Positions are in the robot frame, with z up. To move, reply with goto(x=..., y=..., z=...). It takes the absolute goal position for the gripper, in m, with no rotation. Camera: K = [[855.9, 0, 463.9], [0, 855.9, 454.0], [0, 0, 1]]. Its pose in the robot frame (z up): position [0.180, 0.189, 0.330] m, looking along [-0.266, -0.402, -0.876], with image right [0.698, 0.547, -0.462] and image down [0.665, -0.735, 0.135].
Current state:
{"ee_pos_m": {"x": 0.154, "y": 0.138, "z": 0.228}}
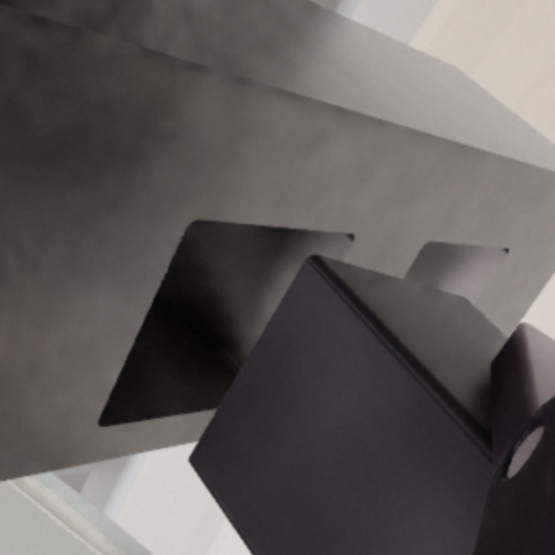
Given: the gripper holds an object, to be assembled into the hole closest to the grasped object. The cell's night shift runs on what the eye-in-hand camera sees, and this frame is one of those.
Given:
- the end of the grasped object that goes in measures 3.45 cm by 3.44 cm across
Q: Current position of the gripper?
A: {"x": 0.154, "y": 0.138, "z": 0.228}
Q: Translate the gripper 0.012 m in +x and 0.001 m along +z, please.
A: goto(x=0.166, y=0.138, z=0.229)
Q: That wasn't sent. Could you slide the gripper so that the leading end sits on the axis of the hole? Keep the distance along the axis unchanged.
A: goto(x=0.154, y=0.128, z=0.221)
